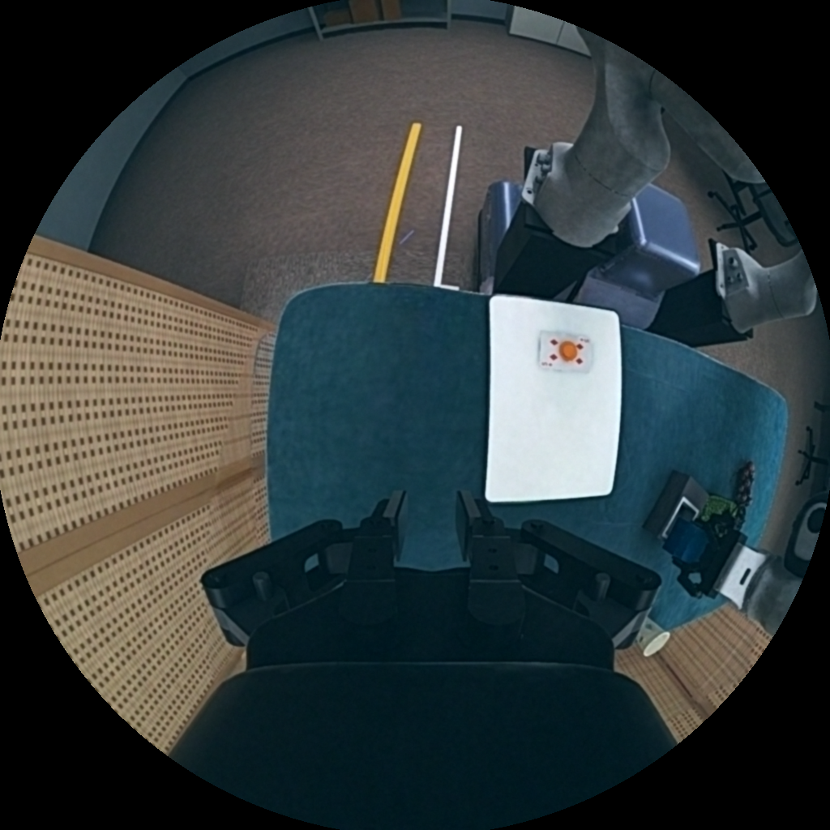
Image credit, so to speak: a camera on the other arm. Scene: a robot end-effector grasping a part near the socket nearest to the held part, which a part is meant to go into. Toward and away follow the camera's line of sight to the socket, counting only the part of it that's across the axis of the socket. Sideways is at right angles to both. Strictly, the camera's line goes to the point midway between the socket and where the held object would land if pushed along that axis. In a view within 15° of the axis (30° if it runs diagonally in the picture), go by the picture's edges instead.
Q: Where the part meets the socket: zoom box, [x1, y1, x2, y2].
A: [620, 470, 730, 580]
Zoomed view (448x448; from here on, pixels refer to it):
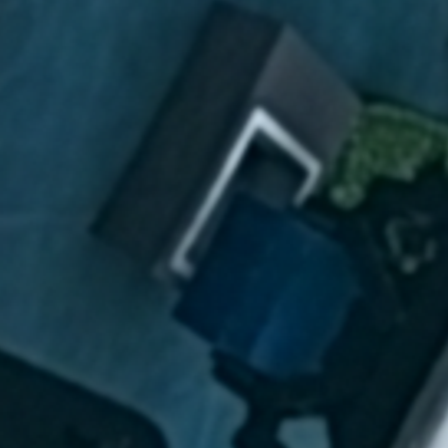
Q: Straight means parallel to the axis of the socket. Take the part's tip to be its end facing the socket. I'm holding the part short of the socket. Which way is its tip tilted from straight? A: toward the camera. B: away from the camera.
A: B
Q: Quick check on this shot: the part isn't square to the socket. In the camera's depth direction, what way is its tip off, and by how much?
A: Away from the camera, 8°
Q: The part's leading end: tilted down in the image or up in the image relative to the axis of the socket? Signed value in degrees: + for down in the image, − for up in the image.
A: +2
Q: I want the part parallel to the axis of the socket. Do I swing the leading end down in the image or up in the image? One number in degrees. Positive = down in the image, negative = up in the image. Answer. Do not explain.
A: -2
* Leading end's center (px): (238, 272)
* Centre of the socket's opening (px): (250, 214)
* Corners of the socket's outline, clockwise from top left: (256, 123), (311, 172), (241, 298), (181, 257)
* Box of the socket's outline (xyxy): [181, 123, 311, 298]
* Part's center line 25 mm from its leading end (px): (269, 289)
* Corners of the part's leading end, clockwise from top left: (235, 188), (302, 229), (238, 349), (167, 315)
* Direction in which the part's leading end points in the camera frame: [0.16, 0.02, 0.99]
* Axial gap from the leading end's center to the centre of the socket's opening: 8 mm
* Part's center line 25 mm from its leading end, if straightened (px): (272, 293)
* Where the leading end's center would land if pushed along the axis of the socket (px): (227, 265)
